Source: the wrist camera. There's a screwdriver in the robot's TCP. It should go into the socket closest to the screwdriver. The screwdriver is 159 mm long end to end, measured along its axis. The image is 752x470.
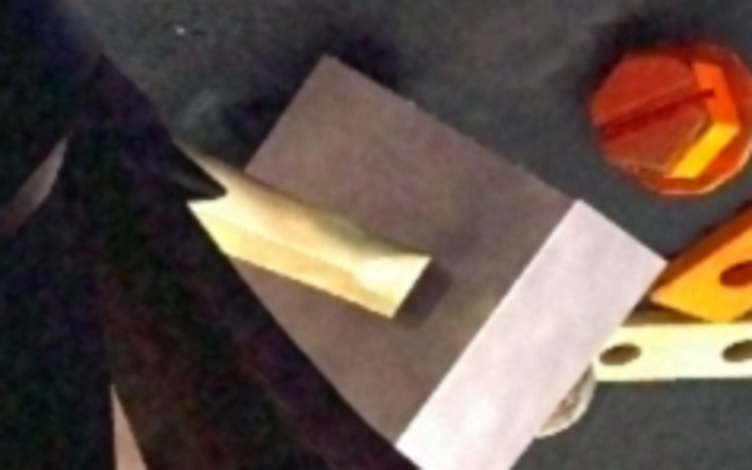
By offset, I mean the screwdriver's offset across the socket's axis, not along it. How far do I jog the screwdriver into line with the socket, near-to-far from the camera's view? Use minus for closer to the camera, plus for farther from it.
+7.6 mm

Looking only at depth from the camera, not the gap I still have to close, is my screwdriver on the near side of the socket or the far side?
It's on the near side.
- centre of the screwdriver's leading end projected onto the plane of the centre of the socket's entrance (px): (445, 306)
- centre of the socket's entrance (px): (416, 290)

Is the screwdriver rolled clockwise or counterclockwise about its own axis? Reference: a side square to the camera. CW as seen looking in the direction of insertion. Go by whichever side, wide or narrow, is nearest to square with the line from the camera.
clockwise

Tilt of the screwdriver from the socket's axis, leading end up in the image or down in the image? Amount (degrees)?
up, 4.5 degrees

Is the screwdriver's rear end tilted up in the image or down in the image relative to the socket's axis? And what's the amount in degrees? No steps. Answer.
down, 4.5 degrees
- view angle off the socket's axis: 44.5 degrees
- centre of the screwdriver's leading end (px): (405, 283)
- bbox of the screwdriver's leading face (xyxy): [378, 246, 434, 320]

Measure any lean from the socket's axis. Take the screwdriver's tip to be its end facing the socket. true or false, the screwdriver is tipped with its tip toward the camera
false
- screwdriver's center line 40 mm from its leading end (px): (251, 219)
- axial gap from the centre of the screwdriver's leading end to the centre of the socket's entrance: 10.5 mm
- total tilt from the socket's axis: 12.1 degrees
